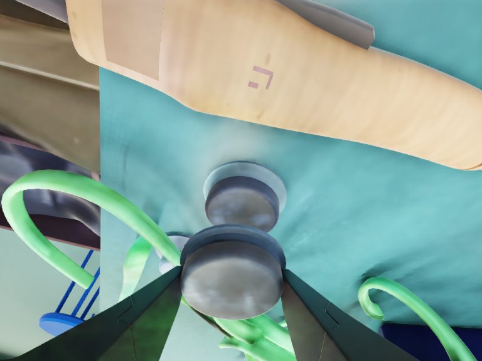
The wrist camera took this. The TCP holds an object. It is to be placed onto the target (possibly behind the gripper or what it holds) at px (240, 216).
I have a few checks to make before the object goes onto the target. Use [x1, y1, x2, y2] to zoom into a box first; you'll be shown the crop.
[130, 160, 320, 350]
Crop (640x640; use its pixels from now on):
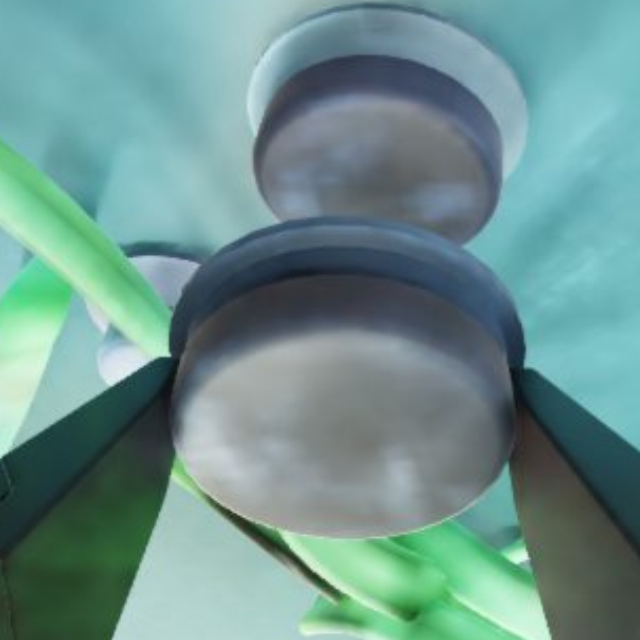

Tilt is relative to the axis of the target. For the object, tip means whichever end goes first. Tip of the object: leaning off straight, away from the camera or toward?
Away

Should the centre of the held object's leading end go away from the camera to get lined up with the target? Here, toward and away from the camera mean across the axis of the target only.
No

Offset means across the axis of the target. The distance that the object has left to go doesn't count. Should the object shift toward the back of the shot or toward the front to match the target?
Toward the front

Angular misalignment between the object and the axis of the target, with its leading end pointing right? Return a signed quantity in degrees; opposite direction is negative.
-5

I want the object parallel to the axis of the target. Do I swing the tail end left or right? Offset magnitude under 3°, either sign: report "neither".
Left
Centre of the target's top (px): (373, 191)
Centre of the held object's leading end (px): (347, 344)
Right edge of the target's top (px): (495, 213)
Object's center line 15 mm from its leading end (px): (342, 427)
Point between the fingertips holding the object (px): (355, 380)
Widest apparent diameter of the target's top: 247 px
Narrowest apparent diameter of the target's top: 166 px
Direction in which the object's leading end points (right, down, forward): [0.02, -0.53, 0.85]
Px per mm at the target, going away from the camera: 3.7
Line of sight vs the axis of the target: 48°
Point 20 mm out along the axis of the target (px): (357, 281)
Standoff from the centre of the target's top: 29.1 mm
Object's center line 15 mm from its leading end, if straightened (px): (331, 434)
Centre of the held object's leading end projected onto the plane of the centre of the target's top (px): (371, 207)
